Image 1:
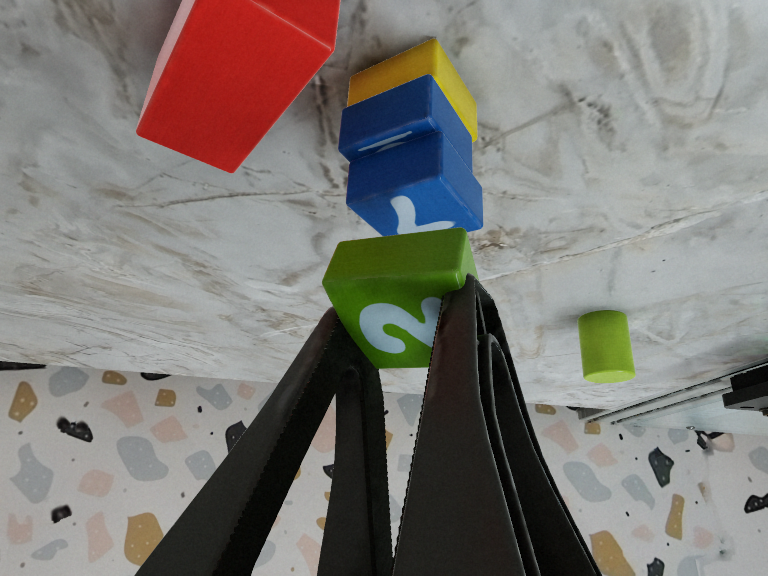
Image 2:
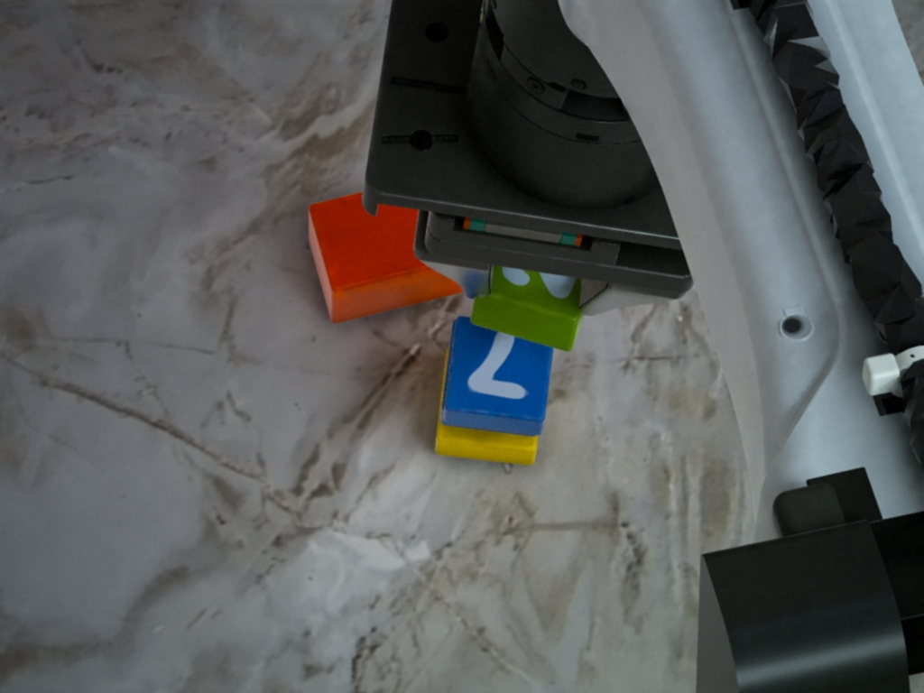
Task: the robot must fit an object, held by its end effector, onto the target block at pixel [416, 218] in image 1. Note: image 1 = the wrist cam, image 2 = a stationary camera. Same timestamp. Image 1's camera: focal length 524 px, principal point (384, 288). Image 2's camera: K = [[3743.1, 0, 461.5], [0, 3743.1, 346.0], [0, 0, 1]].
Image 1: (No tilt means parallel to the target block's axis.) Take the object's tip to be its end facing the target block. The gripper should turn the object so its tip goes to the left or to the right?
So the tip goes to the left.
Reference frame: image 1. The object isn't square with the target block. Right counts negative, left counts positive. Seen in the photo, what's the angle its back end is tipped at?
9°
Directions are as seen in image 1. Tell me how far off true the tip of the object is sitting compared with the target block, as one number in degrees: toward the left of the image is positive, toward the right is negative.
-9°
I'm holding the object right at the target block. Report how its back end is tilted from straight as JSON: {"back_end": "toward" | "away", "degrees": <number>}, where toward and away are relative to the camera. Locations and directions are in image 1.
{"back_end": "toward", "degrees": 22}
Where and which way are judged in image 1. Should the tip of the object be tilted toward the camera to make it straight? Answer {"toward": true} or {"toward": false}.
{"toward": true}
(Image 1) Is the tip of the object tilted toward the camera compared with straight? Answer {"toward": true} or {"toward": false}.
{"toward": false}
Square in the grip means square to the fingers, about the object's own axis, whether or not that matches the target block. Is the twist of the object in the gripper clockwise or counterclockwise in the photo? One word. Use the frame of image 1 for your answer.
clockwise
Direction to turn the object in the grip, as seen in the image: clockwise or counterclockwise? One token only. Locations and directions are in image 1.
counterclockwise
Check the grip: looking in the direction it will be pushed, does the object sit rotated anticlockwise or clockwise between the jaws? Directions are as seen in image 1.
It sits rotated clockwise between the jaws.
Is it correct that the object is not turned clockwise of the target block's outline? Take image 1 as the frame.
No
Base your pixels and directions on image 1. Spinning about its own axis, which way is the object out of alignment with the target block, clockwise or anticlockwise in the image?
It's out clockwise.
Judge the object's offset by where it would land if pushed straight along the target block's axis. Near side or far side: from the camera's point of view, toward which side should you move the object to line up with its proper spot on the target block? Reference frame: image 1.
Far side
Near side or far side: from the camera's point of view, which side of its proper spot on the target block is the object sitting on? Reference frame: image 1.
Near side
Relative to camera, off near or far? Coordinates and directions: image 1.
Near
